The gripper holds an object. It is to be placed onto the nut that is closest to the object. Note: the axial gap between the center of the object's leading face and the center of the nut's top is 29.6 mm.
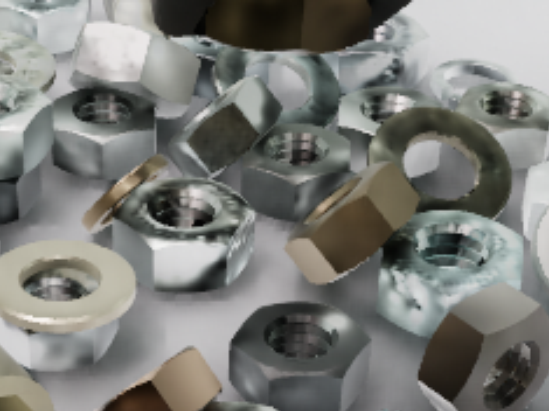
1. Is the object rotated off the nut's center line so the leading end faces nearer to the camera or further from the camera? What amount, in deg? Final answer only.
nearer, 15 degrees
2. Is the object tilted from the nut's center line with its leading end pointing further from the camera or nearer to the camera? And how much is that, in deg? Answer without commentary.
nearer, 15 degrees
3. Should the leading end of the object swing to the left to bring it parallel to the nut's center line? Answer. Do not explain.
no
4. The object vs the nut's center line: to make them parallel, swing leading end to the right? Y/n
yes
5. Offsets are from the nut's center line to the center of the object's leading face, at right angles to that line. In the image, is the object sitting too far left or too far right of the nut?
Left
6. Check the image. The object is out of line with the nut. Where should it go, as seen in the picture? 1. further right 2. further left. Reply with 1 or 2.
1
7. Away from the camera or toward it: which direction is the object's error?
Away from the camera.
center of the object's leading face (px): (274, 37)
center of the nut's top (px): (301, 336)
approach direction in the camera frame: [-0.01, 0.72, 0.69]
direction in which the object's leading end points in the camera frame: [-0.06, 0.87, 0.49]
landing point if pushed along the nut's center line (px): (262, 309)
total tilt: 15 degrees
